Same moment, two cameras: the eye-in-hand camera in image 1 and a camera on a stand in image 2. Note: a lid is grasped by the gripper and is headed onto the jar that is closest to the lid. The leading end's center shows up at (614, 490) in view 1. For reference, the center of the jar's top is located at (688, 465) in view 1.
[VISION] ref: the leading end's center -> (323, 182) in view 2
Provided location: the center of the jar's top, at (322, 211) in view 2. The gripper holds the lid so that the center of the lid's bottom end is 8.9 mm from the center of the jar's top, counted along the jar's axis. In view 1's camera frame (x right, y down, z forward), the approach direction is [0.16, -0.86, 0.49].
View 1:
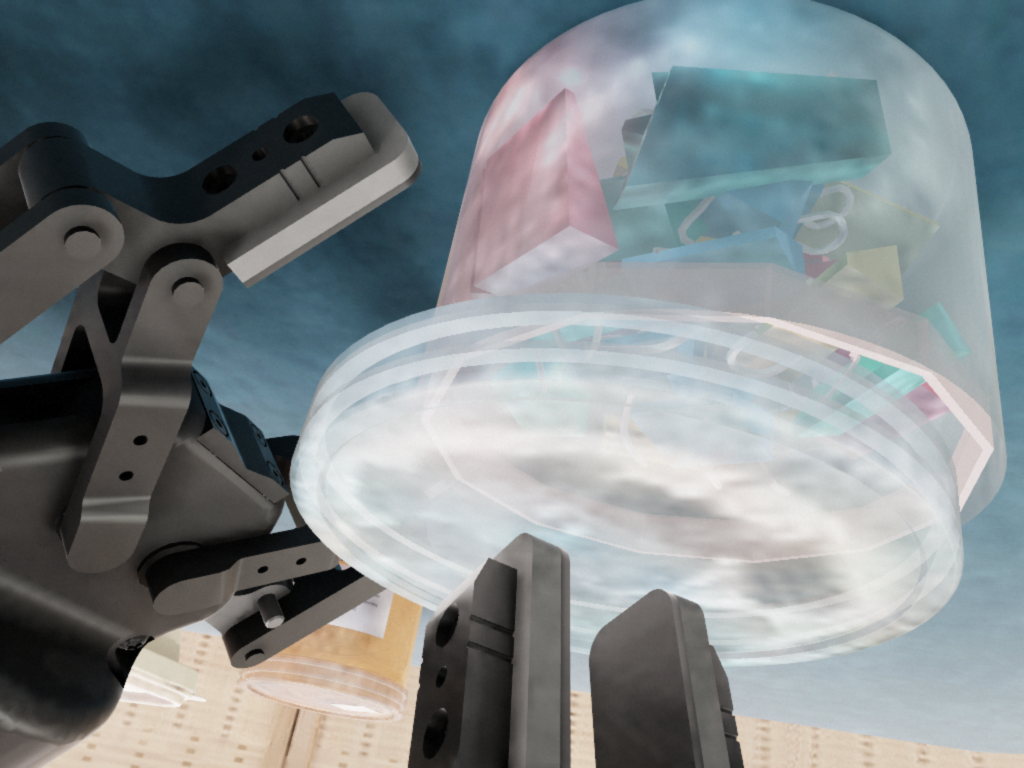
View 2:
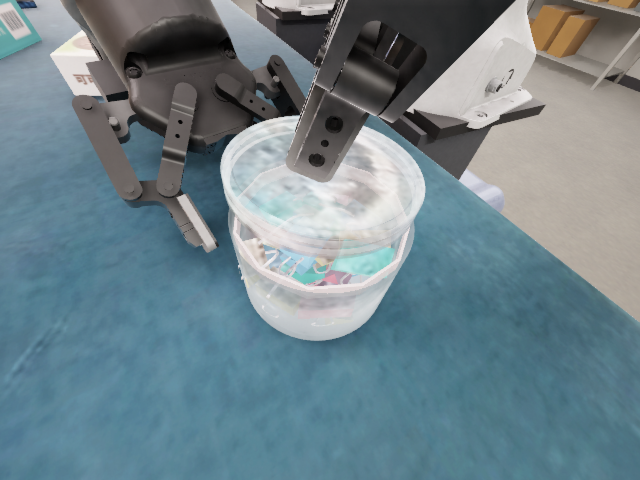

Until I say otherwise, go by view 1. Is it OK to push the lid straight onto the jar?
No. Tilt the lid's tail end 3° further from the camera, pivoting on its leading end. Shift the lid 11.8 mm to the right and 6.3 mm further from the camera. Then push it straight on.
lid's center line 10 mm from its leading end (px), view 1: (607, 546)
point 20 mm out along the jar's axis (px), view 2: (326, 182)
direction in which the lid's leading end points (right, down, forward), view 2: [-0.12, 0.64, 0.76]
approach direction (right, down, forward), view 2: [-0.08, 0.62, 0.78]
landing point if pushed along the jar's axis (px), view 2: (321, 194)
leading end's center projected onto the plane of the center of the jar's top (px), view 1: (620, 442)
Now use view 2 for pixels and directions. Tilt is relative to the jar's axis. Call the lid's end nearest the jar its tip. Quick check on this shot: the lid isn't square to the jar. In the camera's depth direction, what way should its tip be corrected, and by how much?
Away from the camera, 2°
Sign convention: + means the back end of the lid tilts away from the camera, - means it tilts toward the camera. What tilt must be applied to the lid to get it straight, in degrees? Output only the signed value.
-2
